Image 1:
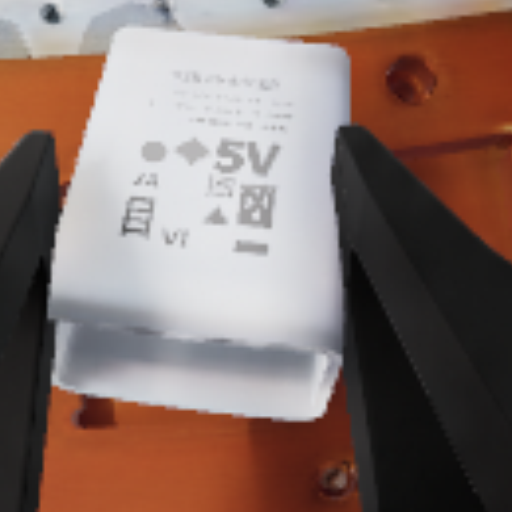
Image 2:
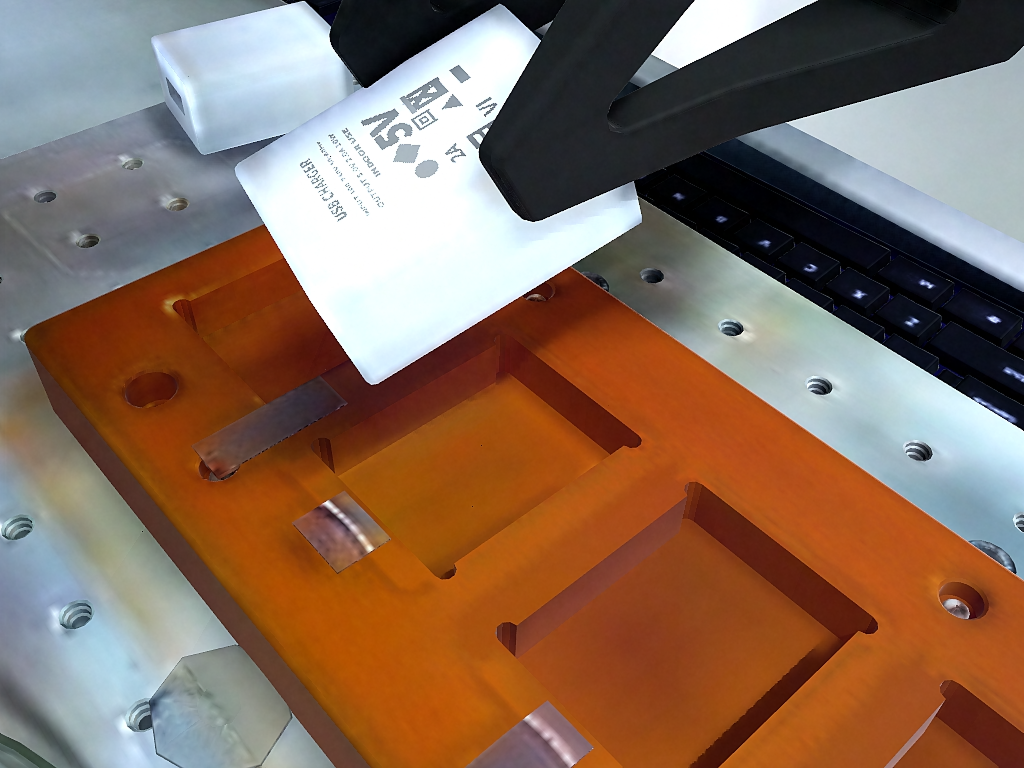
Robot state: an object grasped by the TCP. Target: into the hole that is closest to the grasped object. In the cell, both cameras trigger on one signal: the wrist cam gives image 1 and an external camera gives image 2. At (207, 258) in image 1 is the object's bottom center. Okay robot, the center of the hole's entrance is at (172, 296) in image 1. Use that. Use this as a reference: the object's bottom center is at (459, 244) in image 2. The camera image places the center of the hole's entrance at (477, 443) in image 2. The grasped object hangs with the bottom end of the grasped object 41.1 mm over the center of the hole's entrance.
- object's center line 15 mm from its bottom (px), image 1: (210, 201)
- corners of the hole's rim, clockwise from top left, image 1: (59, 179), (265, 163), (295, 412), (71, 430)
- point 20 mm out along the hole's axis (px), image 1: (172, 280)
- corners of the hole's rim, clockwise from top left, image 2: (305, 445), (506, 331), (646, 440), (441, 584)
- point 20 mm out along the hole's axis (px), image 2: (477, 362)
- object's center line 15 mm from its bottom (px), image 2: (429, 176)
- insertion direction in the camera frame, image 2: [-0.02, 0.71, 0.70]
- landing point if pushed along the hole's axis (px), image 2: (462, 426)
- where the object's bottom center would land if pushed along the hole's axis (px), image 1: (200, 296)
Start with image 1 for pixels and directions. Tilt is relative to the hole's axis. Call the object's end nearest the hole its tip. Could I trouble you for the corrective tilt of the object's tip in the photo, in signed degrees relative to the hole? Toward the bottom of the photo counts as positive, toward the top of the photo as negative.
-19°
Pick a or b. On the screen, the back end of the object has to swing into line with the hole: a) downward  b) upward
a
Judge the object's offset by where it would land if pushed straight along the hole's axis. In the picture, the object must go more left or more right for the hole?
More left
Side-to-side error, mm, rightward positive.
4.9 mm
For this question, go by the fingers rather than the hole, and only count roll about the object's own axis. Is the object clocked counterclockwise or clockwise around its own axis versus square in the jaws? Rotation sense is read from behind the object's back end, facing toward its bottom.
clockwise
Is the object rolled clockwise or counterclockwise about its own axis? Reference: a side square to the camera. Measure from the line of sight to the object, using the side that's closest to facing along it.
clockwise
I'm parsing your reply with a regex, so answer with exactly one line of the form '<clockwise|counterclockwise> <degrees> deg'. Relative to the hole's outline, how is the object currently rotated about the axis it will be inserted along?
clockwise 13 deg
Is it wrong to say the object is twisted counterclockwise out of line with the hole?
Yes
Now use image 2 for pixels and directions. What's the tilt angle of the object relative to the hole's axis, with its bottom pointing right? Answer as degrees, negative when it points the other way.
16
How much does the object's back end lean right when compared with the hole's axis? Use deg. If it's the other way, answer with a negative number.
-16
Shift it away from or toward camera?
Toward
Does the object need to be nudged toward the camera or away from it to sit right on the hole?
Toward it
